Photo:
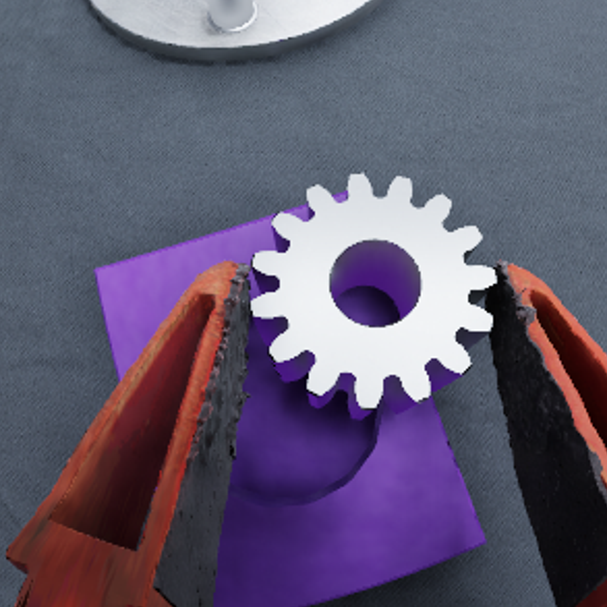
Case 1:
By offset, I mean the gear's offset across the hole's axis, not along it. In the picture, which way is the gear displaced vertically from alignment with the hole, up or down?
Up
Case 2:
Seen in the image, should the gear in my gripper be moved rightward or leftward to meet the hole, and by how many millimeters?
Leftward, 18.7 mm
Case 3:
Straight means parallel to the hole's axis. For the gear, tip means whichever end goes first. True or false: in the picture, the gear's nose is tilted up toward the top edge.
False
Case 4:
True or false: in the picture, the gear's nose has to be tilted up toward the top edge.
True
